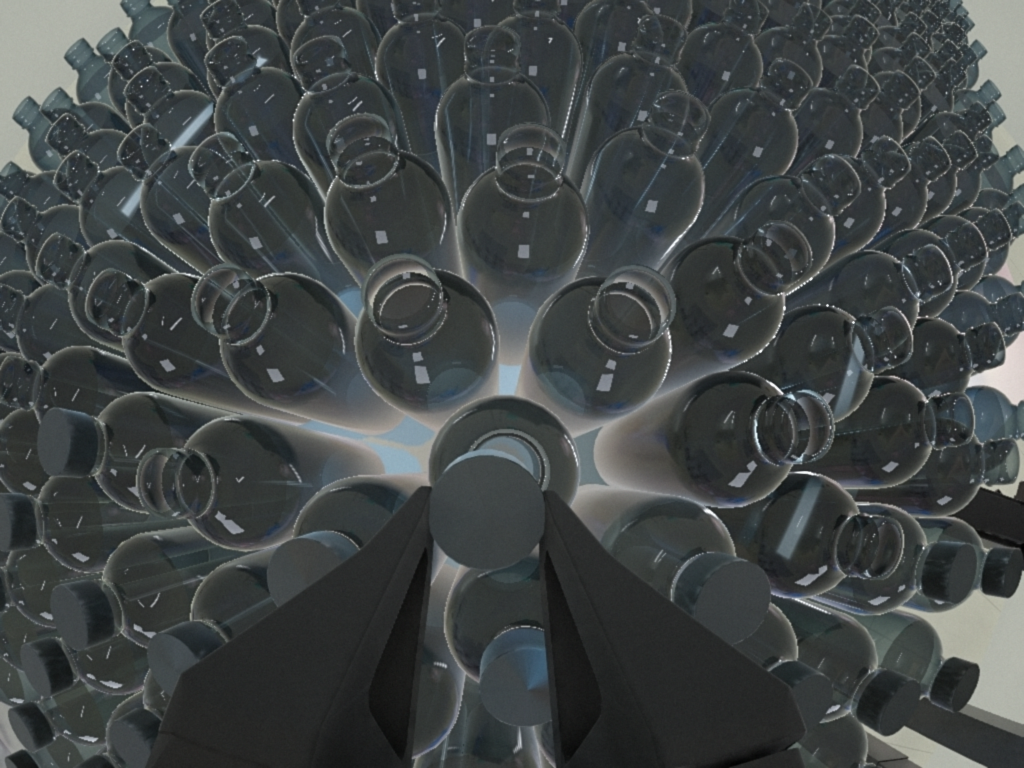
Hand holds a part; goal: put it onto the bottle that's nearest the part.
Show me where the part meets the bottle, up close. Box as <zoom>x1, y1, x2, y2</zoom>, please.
<zoom>410, 400, 630, 620</zoom>
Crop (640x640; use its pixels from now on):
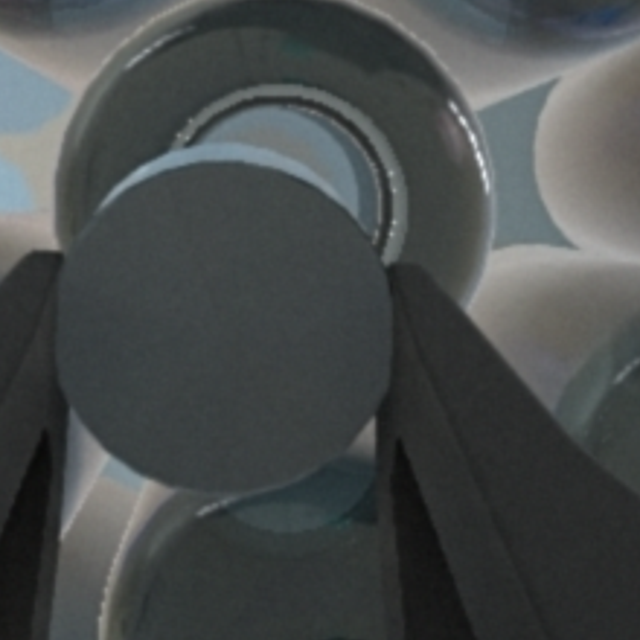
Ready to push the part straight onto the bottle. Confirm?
Not yet. Swing the part's tail end 7.0 degrees toward the top of the picture, pivoting on its leading end. Shift the part 5.3 mm to the right and 7.8 mm toward the top of the picture. Then slide it straight on.
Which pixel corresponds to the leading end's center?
[224, 294]
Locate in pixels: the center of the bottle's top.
[281, 209]
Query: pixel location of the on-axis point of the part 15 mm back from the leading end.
[223, 329]
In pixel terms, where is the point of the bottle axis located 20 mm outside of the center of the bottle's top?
[286, 211]
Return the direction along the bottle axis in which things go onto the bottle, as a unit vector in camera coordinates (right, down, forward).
[-0.03, 0.18, 0.98]
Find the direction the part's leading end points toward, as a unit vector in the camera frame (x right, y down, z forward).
[-0.05, 0.06, 1.00]
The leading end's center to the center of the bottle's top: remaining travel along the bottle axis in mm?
Unclear from nearly end-on: roughly 0 to 12 mm. A look from the side would settle it.
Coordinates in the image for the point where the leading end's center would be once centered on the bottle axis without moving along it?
[282, 209]
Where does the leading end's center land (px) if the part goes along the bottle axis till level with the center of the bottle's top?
[225, 290]
